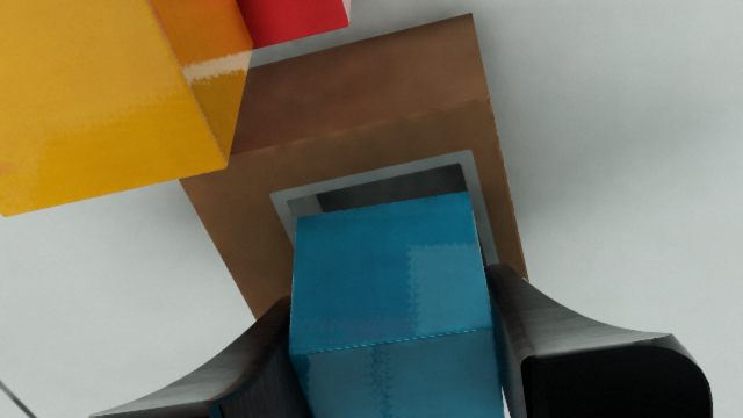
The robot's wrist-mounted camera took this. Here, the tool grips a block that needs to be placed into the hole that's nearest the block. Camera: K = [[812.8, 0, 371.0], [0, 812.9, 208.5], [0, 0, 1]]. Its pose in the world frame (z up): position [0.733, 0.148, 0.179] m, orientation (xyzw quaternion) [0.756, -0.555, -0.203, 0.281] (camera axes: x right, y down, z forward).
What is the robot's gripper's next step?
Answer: Turn the block 5° anticlockwise, as seen from its back end. Shift the block 0.0035 m toward the viewer. Then push it straight in.

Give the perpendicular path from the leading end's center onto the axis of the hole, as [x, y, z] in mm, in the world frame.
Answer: [3.3, 1.3, 0.0]

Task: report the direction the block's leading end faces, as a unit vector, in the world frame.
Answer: [0.01, 0.03, -1.00]

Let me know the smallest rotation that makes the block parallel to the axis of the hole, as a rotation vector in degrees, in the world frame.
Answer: [-2, 1, 0]

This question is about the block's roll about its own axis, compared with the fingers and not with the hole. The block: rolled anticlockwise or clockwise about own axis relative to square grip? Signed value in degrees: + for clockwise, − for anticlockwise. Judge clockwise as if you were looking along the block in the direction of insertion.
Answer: 0

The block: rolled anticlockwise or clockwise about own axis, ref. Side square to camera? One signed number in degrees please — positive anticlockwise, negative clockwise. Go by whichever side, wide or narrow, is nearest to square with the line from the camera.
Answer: 6
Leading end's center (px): (395, 263)
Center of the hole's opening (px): (393, 245)
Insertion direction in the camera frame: [0.00, -0.65, 0.76]
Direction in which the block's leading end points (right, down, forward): [-0.03, -0.66, 0.75]
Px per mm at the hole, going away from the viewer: 3.1
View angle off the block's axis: 46°
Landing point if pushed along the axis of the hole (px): (394, 256)
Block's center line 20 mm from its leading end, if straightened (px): (397, 327)
